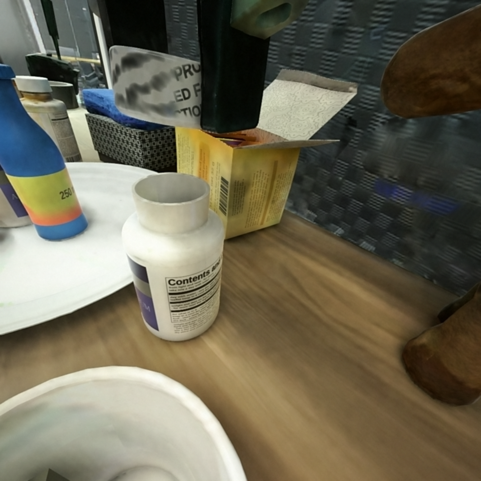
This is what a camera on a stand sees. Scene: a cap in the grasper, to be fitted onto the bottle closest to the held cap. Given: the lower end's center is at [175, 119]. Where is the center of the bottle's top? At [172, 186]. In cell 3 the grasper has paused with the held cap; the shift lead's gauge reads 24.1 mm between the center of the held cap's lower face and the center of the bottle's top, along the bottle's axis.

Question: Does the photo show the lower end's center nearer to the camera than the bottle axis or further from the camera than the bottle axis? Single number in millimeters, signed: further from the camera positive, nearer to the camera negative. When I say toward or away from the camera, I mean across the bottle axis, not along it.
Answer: 4.5
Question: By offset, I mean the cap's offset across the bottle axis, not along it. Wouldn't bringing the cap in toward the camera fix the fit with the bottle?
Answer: Yes
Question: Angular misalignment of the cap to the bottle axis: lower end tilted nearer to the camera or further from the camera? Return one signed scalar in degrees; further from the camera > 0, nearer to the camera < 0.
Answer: -4
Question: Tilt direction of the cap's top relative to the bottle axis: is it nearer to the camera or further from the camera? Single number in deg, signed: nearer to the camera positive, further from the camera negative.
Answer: -4
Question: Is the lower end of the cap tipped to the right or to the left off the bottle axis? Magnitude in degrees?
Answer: left, 5°
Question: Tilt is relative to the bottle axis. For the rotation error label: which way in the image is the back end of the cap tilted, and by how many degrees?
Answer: Right, 5°
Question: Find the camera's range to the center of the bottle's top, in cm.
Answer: 9.8 cm
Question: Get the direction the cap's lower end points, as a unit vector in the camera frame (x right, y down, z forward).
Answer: [-0.17, 0.83, 0.53]
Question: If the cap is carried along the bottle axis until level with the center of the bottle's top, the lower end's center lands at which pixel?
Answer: [179, 181]
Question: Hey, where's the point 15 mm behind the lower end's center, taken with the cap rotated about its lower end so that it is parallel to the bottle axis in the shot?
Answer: [172, 67]
